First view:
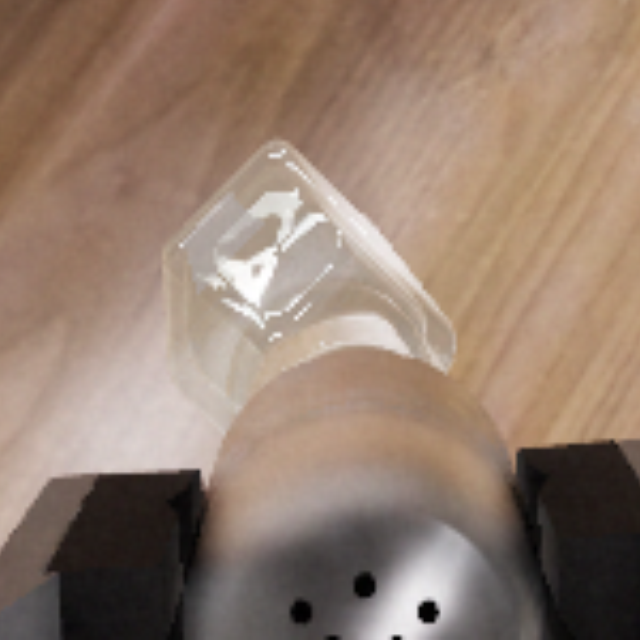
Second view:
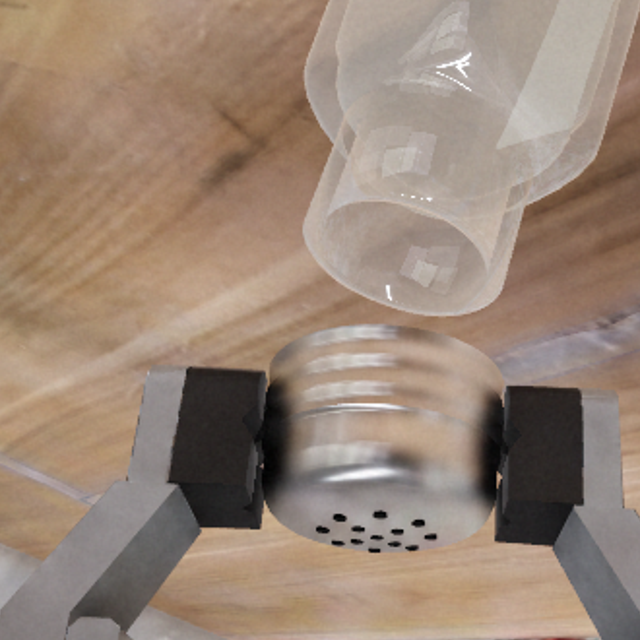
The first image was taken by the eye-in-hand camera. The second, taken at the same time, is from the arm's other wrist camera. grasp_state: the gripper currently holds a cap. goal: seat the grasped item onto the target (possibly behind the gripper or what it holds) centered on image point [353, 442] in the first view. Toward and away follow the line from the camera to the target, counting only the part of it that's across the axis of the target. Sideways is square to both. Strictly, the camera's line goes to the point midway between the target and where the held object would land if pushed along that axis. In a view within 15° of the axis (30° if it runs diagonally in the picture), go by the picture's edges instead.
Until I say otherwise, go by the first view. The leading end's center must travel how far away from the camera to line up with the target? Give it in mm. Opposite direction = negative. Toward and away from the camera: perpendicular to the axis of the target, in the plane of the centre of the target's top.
4.4
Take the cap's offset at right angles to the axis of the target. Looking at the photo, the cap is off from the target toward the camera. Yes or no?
Yes
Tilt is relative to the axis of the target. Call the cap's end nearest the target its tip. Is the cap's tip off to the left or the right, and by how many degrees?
The right, 12°
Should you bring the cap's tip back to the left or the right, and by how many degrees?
The left, 12°
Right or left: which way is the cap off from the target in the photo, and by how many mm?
Left, 1.5 mm
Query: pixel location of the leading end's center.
(363,502)
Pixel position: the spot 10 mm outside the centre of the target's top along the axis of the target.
(371,486)
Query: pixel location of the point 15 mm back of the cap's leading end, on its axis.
(364,608)
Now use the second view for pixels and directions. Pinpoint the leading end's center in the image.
(386,383)
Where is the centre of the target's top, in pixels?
(403,258)
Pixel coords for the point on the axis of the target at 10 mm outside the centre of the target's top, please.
(384,314)
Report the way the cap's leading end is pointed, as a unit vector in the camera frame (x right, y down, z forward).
[0.03, -0.89, 0.45]
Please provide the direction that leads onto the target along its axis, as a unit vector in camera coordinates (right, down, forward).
[0.24, -0.86, 0.45]
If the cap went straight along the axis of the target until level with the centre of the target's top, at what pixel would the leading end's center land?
(420,276)
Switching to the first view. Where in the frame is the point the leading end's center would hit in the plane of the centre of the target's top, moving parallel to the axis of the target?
(331,417)
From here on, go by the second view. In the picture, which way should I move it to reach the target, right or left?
left
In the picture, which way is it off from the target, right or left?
right
